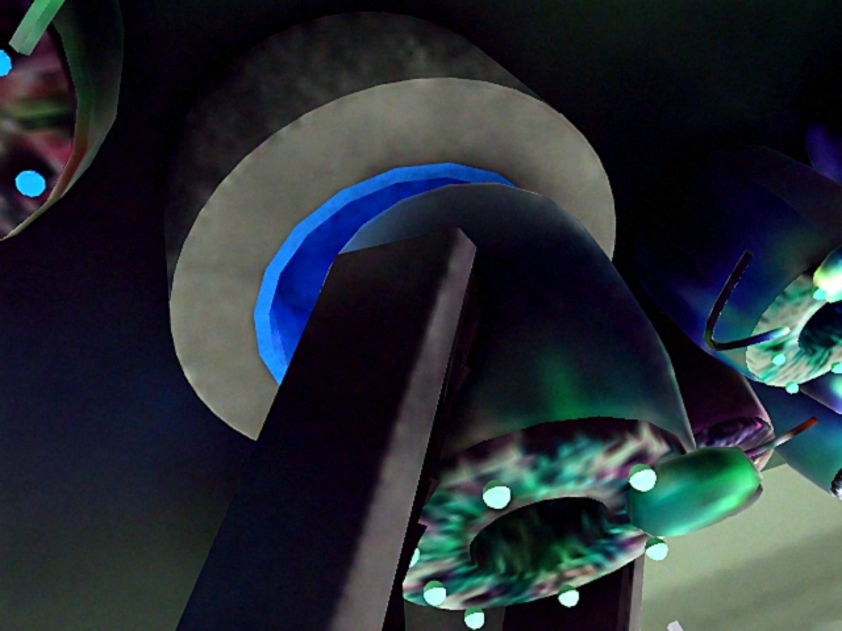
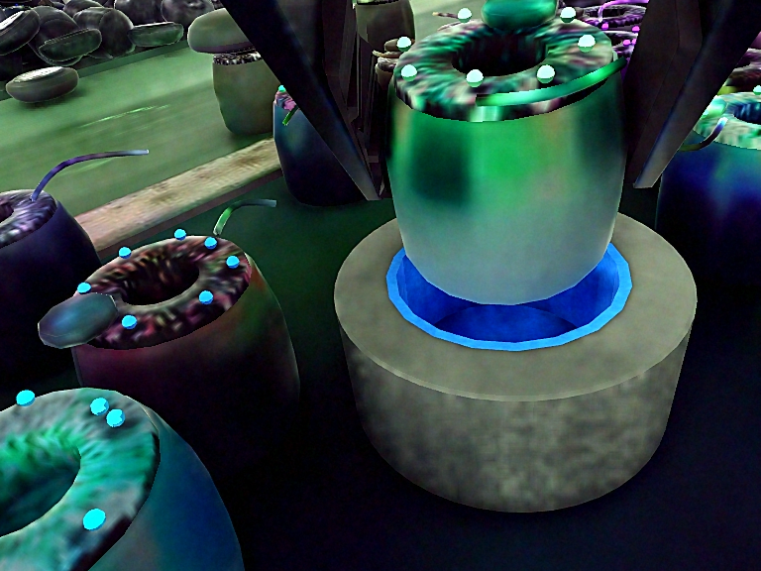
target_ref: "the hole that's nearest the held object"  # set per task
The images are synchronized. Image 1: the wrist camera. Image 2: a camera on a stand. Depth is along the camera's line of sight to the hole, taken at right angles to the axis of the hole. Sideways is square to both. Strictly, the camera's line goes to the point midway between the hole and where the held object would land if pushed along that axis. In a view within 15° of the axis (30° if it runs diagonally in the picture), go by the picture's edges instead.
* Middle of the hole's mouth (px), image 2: (503, 270)
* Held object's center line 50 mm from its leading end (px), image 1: (548, 562)
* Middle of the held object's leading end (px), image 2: (503, 237)
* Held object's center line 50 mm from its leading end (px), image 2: (498, 37)
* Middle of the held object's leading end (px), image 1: (455, 296)

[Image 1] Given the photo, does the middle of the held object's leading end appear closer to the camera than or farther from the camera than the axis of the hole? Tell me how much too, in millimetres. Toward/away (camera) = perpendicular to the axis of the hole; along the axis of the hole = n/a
Closer, 1.9 mm

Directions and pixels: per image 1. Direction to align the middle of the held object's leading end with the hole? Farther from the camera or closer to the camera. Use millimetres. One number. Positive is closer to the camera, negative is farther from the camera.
-1.9
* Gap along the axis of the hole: 4.7 mm
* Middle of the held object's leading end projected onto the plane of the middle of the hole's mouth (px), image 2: (503, 253)
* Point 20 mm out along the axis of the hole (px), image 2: (503, 197)

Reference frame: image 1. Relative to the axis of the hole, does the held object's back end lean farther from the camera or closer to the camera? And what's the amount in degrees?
Farther, 0.7°
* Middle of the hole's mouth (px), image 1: (414, 308)
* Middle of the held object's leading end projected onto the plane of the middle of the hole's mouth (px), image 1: (446, 281)
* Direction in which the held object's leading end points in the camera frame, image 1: [-0.20, -0.68, 0.70]
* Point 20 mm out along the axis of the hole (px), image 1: (452, 381)
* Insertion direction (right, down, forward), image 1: [-0.32, -0.61, 0.72]

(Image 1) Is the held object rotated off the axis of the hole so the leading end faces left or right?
Right

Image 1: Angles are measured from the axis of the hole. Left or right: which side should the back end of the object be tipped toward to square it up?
Right

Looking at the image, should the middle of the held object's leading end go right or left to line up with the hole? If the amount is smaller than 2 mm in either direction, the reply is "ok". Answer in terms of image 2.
ok

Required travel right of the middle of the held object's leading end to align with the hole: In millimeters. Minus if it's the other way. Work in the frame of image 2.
+0.1

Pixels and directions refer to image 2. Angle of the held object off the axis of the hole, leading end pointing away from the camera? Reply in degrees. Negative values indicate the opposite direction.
+8.4

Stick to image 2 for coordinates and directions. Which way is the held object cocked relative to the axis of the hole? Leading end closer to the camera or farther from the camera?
Farther
